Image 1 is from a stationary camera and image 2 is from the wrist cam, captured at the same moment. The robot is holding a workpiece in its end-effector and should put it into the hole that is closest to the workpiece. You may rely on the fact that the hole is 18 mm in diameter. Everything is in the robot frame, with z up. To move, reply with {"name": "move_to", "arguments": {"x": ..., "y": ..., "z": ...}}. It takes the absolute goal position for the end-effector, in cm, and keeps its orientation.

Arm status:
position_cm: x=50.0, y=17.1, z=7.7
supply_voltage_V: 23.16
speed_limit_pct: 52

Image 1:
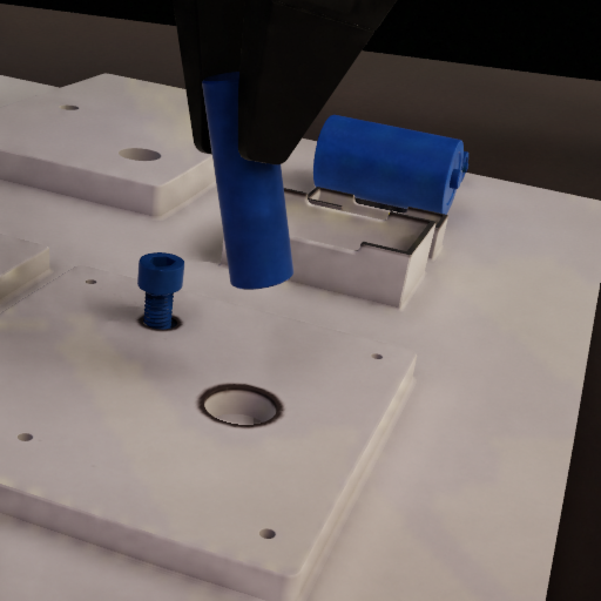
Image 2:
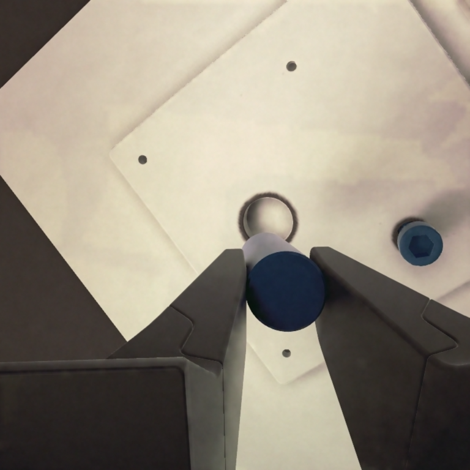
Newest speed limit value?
52%
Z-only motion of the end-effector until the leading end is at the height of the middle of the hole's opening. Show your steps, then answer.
Now at x=50.0, y=17.1, z=7.7
Move by x=0.0, y=0.0, z=-3.2
x: 50.0 + 0.0 = 50.0
y: 17.1 + 0.0 = 17.1
z: 7.7 - 3.2 = 4.5
=> {"name": "move_to", "arguments": {"x": 50.0, "y": 17.1, "z": 4.5}}
